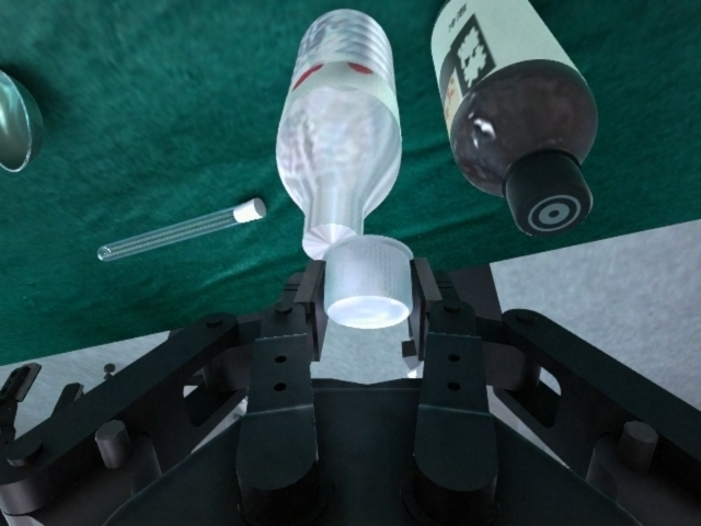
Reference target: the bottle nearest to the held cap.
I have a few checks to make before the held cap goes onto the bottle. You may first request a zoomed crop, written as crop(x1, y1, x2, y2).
crop(240, 110, 460, 330)
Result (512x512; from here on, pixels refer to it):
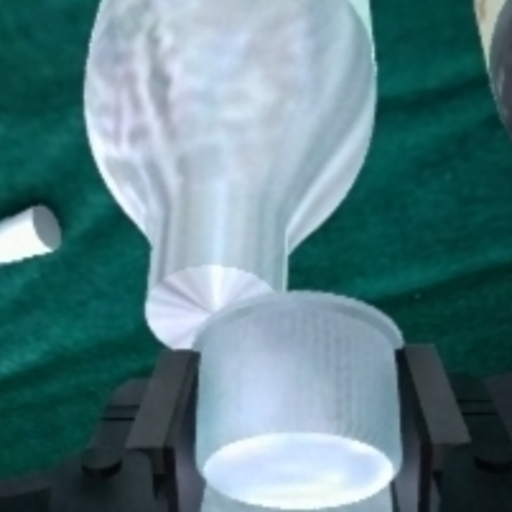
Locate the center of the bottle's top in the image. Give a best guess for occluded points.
[215, 316]
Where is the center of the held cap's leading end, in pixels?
[297, 350]
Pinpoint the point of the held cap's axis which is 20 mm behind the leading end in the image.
[298, 461]
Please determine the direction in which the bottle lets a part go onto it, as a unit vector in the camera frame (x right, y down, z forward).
[0.02, -0.77, 0.64]
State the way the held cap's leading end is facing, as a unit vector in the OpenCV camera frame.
[0.02, -0.86, 0.51]
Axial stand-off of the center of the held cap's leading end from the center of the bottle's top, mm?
18 mm
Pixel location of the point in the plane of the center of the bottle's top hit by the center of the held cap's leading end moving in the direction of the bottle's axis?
[296, 274]
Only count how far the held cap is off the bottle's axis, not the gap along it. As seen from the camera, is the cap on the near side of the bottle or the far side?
near
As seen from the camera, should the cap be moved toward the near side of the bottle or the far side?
far
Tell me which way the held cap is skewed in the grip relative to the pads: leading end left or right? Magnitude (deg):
0 degrees
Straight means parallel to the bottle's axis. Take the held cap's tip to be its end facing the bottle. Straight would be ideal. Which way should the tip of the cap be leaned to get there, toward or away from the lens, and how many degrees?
Away from the lens, 9°
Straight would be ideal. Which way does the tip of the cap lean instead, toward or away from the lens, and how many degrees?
Toward the lens, 9°
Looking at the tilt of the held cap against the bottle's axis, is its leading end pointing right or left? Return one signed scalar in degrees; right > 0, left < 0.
0
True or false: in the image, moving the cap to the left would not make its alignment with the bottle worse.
True
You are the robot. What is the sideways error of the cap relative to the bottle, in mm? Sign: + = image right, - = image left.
+14 mm
